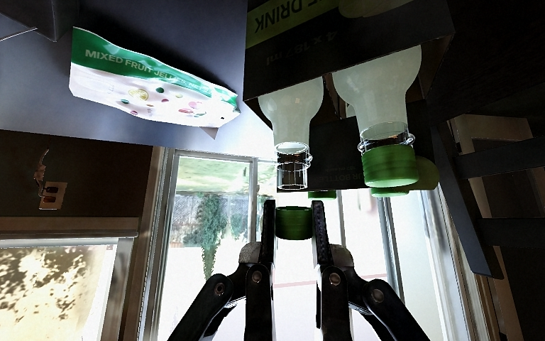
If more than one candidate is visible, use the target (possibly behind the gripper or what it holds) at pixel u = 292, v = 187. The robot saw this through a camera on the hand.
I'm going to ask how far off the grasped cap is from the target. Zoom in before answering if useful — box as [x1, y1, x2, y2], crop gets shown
[240, 170, 340, 270]
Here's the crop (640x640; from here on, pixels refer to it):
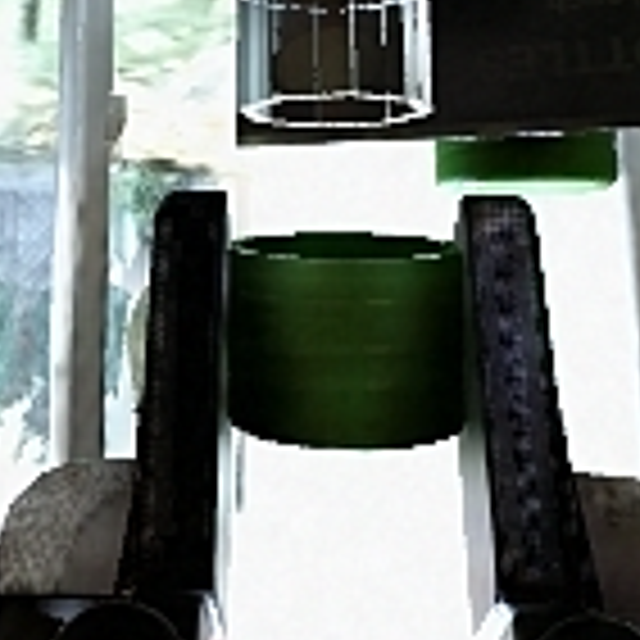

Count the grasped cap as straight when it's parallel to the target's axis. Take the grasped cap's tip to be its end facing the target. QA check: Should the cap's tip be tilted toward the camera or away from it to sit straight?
The tip should be tilted 11° away from the camera.

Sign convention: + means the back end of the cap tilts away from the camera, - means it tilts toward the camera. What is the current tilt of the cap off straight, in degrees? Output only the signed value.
+11

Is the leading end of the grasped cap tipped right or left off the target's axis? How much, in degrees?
right, 1 degree

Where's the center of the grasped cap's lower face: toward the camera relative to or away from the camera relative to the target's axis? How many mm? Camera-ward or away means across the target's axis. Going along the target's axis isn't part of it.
Hard to tell from this view: probably between 5 mm toward and 7 mm away. A closer look or another angle would help.
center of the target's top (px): (335, 111)
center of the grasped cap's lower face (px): (344, 244)
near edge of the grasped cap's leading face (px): (344, 261)
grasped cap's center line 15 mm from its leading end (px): (345, 394)
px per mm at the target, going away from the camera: 1.7
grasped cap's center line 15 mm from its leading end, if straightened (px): (348, 398)
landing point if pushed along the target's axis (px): (340, 112)
